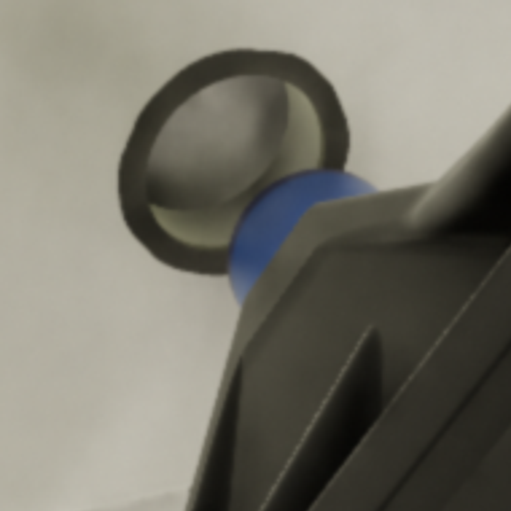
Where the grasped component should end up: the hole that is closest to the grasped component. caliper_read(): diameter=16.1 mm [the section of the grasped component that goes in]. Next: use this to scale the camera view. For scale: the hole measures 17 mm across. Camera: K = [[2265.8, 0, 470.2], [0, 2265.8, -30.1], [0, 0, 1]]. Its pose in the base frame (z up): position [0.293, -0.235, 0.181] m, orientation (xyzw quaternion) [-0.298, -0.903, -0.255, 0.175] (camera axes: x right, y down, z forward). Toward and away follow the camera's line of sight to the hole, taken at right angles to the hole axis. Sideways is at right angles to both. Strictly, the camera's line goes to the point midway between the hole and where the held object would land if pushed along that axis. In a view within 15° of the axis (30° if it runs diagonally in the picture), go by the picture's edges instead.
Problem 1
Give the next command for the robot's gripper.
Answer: Tilt the grasped component's rear end 17.5 degrees further from the camera, pivoting on its leading end. Move the grasped component 9.1 mm nearer to the camera. Then slide it straight in.

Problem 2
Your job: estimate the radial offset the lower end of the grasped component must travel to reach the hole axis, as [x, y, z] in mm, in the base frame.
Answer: [0.2, -9.1, 0.0]

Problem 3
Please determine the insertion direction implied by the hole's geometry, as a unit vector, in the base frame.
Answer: [0.00, 0.00, -1.00]

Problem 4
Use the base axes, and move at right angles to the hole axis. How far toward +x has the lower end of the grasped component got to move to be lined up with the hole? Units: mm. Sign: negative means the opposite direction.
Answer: 0.2
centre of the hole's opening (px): (237, 164)
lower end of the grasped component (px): (315, 255)
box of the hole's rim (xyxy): [145, 75, 325, 251]
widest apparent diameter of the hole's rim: 195 px
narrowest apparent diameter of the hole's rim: 157 px
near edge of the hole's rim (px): (182, 103)
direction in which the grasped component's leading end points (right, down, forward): [-0.30, -0.14, 0.94]
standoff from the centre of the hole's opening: 5.7 mm
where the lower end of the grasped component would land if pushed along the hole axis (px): (289, 227)
